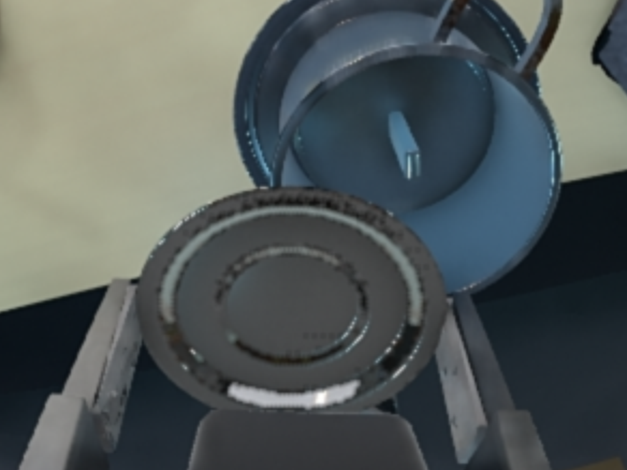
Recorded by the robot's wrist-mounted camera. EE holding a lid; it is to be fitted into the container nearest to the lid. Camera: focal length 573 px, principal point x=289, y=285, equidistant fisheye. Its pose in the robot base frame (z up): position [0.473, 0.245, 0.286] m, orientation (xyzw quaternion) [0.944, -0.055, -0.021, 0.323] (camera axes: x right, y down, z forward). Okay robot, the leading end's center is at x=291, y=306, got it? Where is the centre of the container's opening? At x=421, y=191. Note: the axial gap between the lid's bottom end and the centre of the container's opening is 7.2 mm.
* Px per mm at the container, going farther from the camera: 3.8

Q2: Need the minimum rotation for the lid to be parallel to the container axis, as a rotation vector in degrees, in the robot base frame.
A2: [0, 0, 0]
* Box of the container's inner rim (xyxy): [280, 56, 550, 300]

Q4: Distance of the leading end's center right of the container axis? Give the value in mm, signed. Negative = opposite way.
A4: -34.8

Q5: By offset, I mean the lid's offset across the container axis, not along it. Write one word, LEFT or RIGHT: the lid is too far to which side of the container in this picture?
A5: LEFT
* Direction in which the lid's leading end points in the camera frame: [0.01, -0.61, 0.79]
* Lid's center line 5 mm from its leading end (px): x=291, y=319
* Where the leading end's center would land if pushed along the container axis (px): x=291, y=288

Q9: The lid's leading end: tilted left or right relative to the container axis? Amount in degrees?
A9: 0 degrees

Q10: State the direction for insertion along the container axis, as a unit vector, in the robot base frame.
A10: [0.00, 0.00, -1.00]
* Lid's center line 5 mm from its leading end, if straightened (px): x=291, y=319

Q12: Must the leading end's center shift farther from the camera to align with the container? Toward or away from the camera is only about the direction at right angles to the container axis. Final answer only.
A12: No
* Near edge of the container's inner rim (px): x=408, y=55

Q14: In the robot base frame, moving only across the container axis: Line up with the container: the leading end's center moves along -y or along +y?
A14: +y
